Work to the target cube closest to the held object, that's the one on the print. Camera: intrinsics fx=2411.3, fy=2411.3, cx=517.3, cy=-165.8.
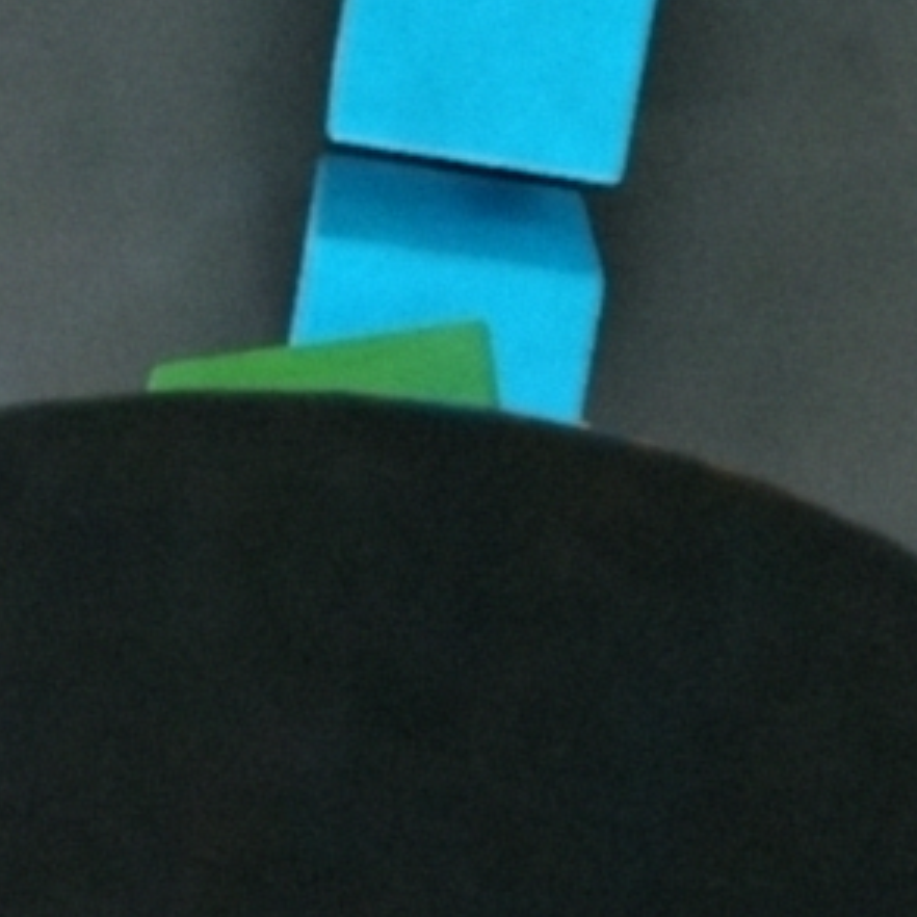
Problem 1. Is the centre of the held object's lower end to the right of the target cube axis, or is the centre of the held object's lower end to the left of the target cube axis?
left
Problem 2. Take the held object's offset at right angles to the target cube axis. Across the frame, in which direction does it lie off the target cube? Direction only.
left
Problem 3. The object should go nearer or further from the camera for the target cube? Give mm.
Further, 2.6 mm.
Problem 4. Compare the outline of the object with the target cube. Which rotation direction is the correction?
Clockwise
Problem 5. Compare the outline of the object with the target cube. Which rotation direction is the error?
Counterclockwise
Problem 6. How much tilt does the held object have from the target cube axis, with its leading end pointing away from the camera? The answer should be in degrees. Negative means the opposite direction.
1.0
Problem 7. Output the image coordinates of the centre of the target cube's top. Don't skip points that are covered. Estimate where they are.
(436, 394)
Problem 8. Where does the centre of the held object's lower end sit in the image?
(344, 498)
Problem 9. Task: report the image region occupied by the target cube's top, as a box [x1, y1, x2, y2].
[265, 231, 607, 553]
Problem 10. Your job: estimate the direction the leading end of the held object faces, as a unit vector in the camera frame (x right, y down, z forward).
[-0.05, -0.13, 0.99]
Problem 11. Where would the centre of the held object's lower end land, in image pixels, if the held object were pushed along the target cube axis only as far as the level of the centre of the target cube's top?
(350, 371)
